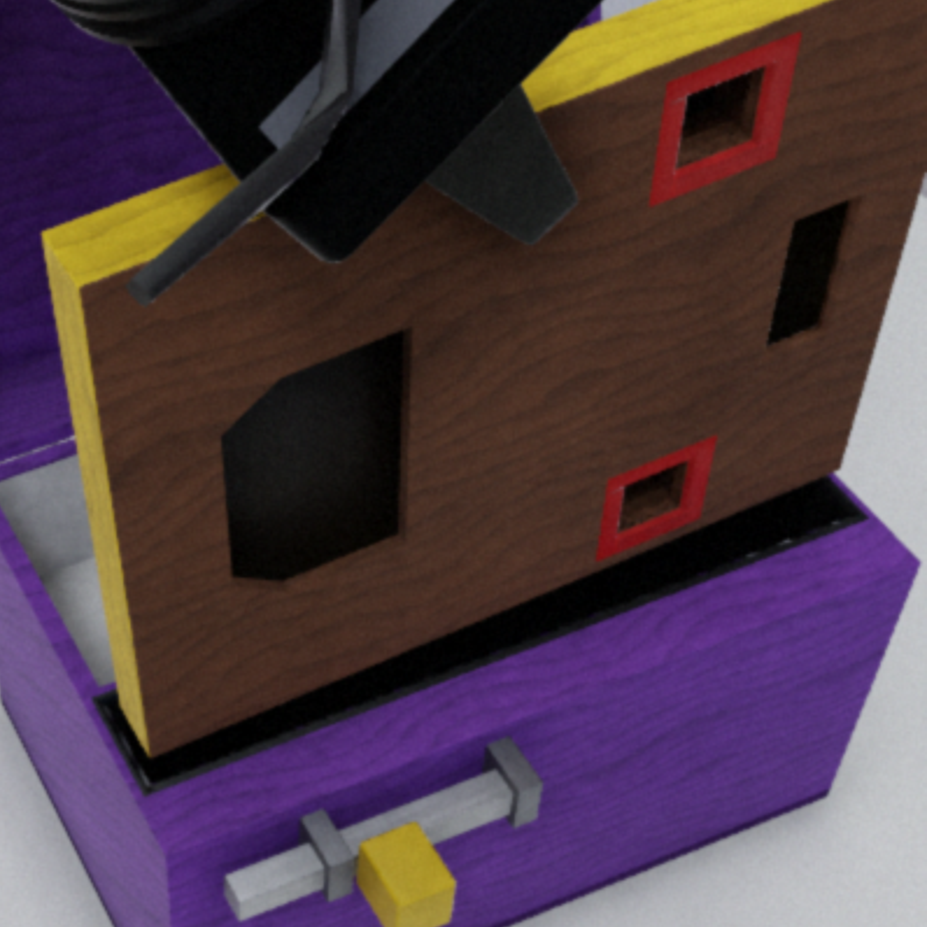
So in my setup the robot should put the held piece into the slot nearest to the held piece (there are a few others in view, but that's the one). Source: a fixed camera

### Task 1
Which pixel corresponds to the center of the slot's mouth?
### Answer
(483, 605)
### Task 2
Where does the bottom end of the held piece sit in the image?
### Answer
(486, 586)
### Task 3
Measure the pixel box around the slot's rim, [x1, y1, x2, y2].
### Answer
[97, 442, 859, 787]
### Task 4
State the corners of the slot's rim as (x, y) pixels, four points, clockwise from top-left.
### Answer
(97, 699), (789, 442), (859, 514), (145, 787)
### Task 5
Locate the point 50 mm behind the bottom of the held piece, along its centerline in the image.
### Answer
(499, 424)
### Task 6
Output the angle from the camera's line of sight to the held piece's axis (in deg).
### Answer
40°
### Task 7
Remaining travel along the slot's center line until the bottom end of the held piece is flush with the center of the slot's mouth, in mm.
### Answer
12 mm
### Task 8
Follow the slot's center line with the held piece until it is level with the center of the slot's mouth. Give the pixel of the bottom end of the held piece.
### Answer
(480, 623)
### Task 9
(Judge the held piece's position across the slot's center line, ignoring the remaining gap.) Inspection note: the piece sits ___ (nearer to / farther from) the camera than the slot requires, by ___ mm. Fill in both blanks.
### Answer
Nearer to, 5 mm
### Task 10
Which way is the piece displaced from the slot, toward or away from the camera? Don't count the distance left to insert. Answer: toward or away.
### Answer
toward
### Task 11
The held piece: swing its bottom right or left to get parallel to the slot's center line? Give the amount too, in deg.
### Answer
Left, 2°
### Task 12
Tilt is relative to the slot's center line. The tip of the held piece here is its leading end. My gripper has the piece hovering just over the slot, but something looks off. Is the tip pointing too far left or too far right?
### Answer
Too far right.
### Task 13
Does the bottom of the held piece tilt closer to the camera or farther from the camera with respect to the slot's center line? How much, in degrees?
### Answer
Farther, 2°
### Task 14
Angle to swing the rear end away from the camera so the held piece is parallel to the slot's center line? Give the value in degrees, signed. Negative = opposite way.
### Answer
2
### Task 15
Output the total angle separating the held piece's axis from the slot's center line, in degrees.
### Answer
3°
